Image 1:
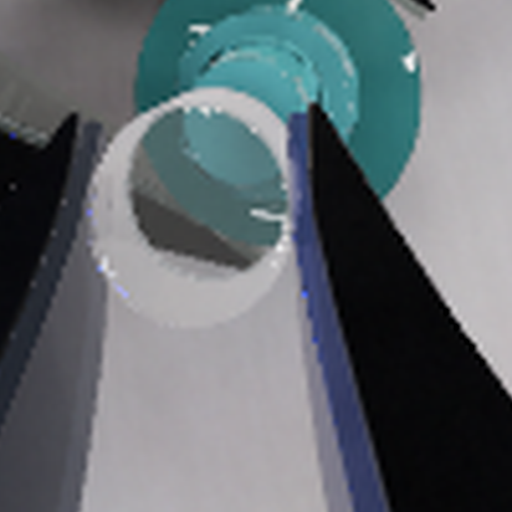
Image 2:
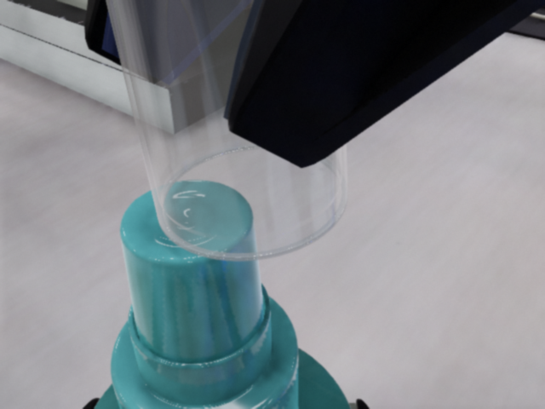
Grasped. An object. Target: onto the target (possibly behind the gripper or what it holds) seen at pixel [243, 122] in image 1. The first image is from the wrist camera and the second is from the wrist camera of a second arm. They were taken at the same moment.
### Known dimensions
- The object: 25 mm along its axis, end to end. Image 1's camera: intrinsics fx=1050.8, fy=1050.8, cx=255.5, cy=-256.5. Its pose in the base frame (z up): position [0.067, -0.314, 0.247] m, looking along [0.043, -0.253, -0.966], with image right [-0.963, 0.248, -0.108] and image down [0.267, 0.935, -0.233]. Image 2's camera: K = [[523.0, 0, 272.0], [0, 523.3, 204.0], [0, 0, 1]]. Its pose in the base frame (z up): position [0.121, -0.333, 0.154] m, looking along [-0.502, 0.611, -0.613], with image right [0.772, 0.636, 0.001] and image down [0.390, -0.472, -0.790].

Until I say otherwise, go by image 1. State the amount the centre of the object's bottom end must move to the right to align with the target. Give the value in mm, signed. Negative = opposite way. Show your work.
Leading end at (213, 183), target at (243, 122)
Gap along the axis ≈ 1.8 mm
Pushed straight on, it lands at (215, 180)
Its miss has a component of 27.6 px to the left
Scale that way ≈ 8.52 px/mm
Offset = 27.6 / 8.52 = 3.2 mm
Answer: 3.2
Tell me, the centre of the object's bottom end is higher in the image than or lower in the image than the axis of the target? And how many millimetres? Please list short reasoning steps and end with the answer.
Leading end at (213, 183), target at (243, 122)
Gap along the axis ≈ 1.8 mm
Pushed straight on, it lands at (215, 180)
Its miss has a component of 58.7 px toward the bottom of the picture
Scale that way ≈ 9.13 px/mm
Offset = 58.7 / 9.13 = 6.4 mm
Answer: lower, 6.4 mm
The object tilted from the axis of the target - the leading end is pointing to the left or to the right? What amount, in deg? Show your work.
Leading end at (213, 183)
20 mm back along its center line: (195, 205)
If it were straight, that would be at (182, 218)
The difference has a component of 12.5 px to the right
At about 10.3 px/mm, that's 12.5 / 10.3 = 1.2 mm
Its back end leans asin(1.2 / 20) = 3° that way, so its leading end points to the left
Answer: left, 3°
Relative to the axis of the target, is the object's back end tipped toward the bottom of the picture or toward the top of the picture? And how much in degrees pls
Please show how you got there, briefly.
Leading end at (213, 183)
20 mm back along its center line: (195, 205)
If it were straight, that would be at (182, 218)
The difference has a component of 13.6 px toward the top of the picture
At about 11.23 px/mm, that's 13.6 / 11.23 = 1.2 mm
Its back end leans asin(1.2 / 20) = 3° that way, so its leading end points toward the bottom of the picture
Answer: up, 3°
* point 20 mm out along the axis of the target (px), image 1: (219, 145)
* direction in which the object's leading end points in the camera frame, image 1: [0.05, 0.29, 0.96]
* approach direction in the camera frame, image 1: [0.11, 0.23, 0.97]
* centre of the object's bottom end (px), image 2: (252, 195)
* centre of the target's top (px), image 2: (186, 215)
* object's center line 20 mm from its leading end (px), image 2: (227, 7)
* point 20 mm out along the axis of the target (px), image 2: (163, 32)
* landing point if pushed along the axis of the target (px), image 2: (252, 208)
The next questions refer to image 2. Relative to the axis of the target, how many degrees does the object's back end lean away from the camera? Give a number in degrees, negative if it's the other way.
1
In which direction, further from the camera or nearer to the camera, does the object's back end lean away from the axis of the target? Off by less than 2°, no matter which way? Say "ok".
ok
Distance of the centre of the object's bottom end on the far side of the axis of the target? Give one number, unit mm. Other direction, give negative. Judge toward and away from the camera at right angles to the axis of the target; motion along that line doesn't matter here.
0.3
